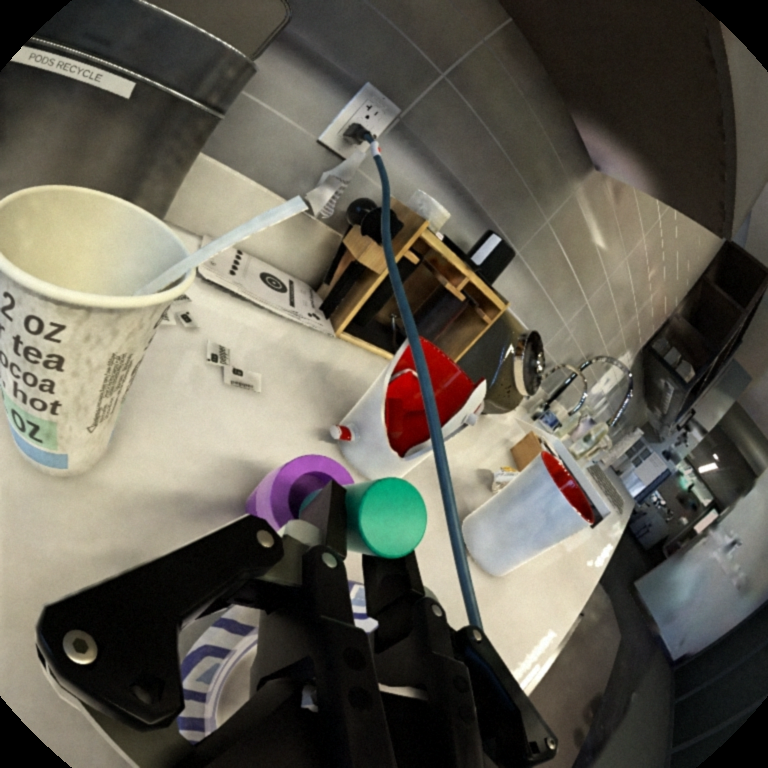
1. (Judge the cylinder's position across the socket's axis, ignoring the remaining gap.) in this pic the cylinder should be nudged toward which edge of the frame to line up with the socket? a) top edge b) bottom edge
a
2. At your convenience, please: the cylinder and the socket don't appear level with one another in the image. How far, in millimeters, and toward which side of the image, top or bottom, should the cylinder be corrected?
Toward the top, 8 mm
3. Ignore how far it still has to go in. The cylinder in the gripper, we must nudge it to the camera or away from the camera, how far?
To the camera, 3 mm.
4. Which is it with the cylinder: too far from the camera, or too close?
Too far from the camera, 3 mm.
